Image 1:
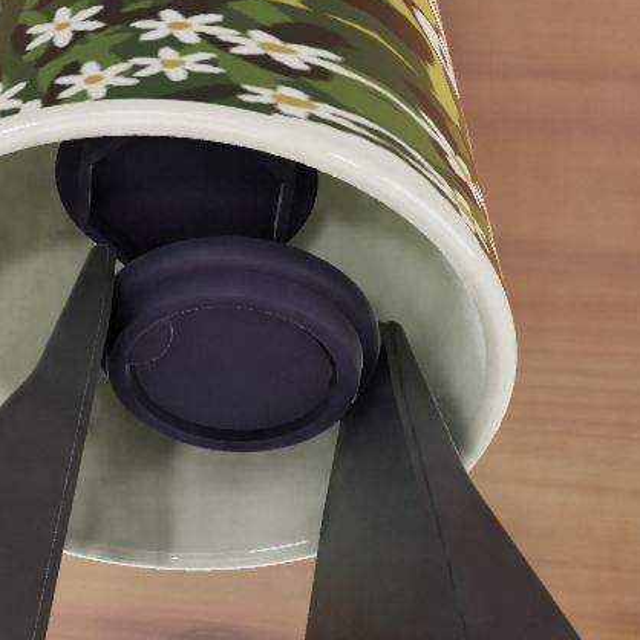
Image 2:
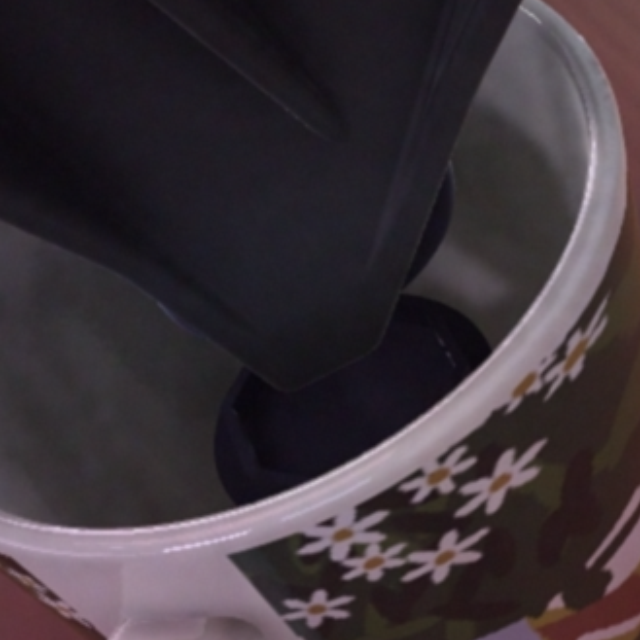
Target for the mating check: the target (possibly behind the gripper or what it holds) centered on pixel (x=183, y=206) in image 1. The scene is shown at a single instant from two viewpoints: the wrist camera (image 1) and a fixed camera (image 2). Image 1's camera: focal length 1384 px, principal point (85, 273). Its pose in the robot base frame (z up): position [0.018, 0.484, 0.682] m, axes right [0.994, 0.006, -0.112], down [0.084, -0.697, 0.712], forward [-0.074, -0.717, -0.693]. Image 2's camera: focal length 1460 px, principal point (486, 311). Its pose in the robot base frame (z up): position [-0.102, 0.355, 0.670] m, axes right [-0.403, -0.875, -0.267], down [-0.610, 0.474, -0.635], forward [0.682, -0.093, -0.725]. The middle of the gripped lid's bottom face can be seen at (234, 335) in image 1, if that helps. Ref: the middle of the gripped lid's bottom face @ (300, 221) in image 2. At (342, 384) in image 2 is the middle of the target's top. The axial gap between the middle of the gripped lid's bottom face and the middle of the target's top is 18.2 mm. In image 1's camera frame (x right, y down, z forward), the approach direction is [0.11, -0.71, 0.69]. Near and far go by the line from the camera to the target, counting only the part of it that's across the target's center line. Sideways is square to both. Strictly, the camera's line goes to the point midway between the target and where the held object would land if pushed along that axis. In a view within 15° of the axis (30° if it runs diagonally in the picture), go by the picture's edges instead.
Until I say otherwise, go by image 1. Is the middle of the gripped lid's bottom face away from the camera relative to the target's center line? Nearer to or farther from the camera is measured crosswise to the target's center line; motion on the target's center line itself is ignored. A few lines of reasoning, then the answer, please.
Image 1: leading end at (234, 335), target at (183, 206)
Image 2: leading end at (300, 221), target at (342, 384)
Let g be the gap along the axis, d the offset away from image 1's camera, and s the offset to the right in image 1
s ≈ 7.7 mm
In image 1 it looks 15.7 mm out along the axis: 0.68 g + 0.73 d - 0.02 s = 15.7
In image 2 it looks 4.9 mm across the axis (right is positive): 1.0 d + 0.01 s = 4.9
Solving: g = 18.1 mm, d = 4.8 mm
Answer: Yes

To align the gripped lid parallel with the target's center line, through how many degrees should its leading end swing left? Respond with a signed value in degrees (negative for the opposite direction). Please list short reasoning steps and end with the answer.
Leading end at (234, 335)
10 mm back along its center line: (229, 397)
If it were straight, that would be at (231, 396)
The difference has a component of 1.4 px left
At about 8.28 px/mm, that's 1.4 / 8.28 = 0.2 mm
Its back end leans asin(0.2 / 10) = 1° that way, so its leading end points right
Answer: 1

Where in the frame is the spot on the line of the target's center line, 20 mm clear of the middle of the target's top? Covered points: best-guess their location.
(173, 315)

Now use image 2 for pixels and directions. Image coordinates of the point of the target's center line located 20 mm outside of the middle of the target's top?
(279, 272)

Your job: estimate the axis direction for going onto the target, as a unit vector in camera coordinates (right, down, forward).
[0.27, 0.63, 0.73]

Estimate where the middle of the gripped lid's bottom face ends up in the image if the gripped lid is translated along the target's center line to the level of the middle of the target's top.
(354, 324)

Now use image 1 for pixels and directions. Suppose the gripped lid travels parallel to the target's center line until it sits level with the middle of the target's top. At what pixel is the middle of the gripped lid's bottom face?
(239, 235)
